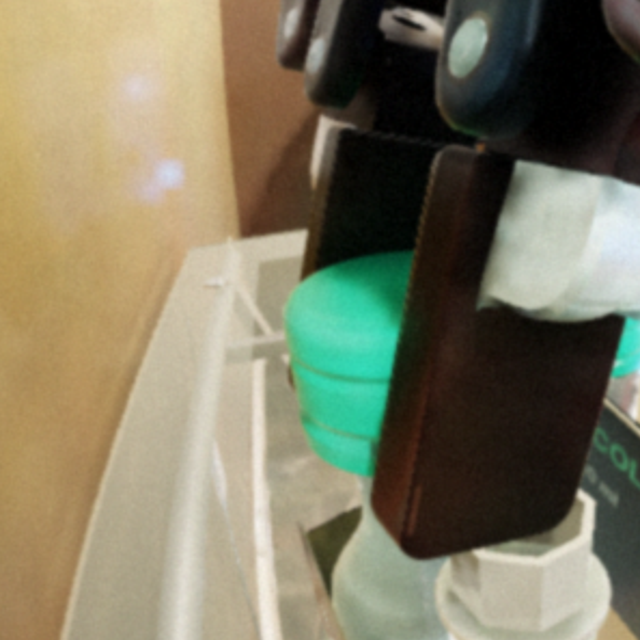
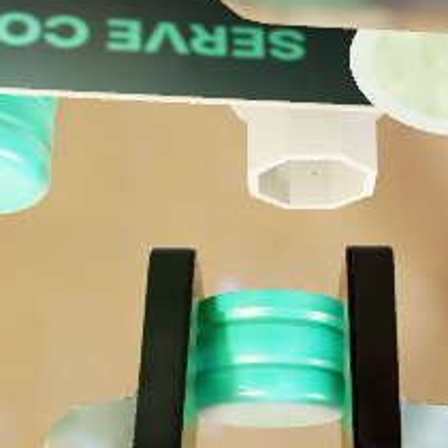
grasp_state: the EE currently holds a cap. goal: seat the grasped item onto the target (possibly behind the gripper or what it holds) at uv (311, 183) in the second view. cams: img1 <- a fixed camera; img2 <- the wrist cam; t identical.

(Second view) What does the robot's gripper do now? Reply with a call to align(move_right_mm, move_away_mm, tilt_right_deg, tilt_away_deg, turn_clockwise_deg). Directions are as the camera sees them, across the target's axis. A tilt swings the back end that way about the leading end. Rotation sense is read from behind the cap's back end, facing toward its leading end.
align(6.5, -12.1, 0, -1, 0)

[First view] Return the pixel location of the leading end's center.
(408, 414)

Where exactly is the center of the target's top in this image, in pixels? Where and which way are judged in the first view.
(522, 512)

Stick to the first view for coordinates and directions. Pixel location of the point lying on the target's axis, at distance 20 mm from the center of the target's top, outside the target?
(523, 383)

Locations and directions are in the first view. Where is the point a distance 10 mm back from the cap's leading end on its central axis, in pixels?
(400, 339)

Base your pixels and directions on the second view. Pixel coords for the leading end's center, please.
(270, 312)

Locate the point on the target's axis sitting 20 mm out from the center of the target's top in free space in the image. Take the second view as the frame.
(312, 309)

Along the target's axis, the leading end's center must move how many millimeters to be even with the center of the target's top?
17 mm

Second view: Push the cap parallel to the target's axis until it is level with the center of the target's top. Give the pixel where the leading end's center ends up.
(270, 215)

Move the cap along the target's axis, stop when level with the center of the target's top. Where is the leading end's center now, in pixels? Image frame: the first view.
(420, 520)

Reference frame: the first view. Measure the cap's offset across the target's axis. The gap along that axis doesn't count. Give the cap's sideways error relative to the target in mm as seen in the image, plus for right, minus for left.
-14 mm
